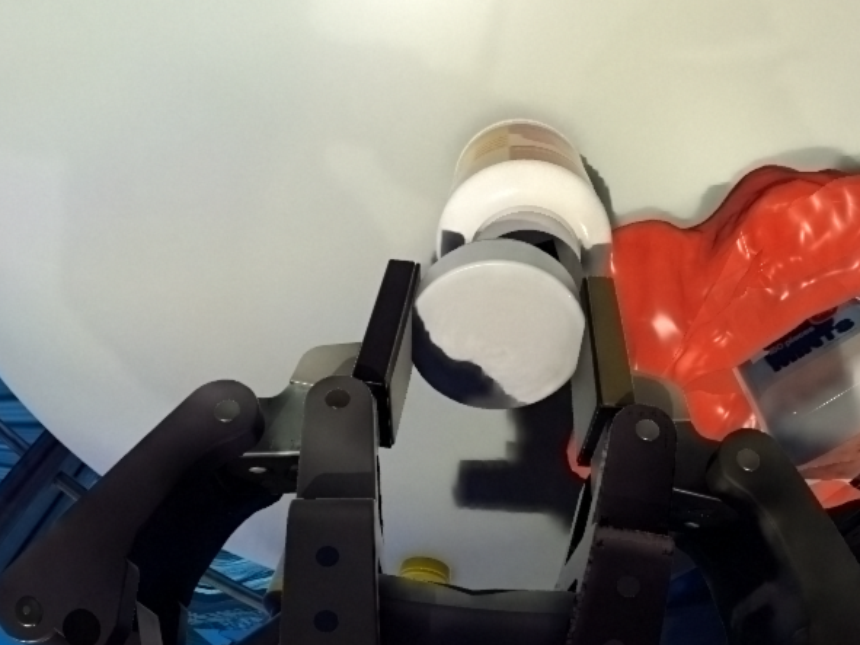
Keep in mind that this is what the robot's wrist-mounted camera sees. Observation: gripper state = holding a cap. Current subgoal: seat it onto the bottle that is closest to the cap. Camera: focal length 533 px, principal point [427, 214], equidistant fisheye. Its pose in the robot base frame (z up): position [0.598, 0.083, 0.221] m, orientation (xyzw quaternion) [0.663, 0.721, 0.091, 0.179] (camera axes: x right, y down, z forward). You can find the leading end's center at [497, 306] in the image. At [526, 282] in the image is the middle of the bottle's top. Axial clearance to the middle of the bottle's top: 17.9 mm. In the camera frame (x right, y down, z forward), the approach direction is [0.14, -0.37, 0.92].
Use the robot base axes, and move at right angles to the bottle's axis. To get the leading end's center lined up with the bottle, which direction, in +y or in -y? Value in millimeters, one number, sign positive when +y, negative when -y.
7.9
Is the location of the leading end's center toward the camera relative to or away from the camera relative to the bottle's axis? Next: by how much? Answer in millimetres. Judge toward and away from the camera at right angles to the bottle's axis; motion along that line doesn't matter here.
3.6 mm toward
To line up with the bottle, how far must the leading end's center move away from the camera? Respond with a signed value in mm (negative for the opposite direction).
3.6
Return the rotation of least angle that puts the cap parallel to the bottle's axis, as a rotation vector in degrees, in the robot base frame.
[1, 1, 0]
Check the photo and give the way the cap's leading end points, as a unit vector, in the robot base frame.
[0.01, -0.01, -1.00]
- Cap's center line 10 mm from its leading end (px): [496, 329]
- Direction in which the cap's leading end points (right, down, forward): [0.13, -0.36, 0.92]
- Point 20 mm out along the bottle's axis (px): [528, 323]
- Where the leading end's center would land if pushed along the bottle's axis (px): [498, 271]
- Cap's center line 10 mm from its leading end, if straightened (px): [496, 329]
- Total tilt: 1°
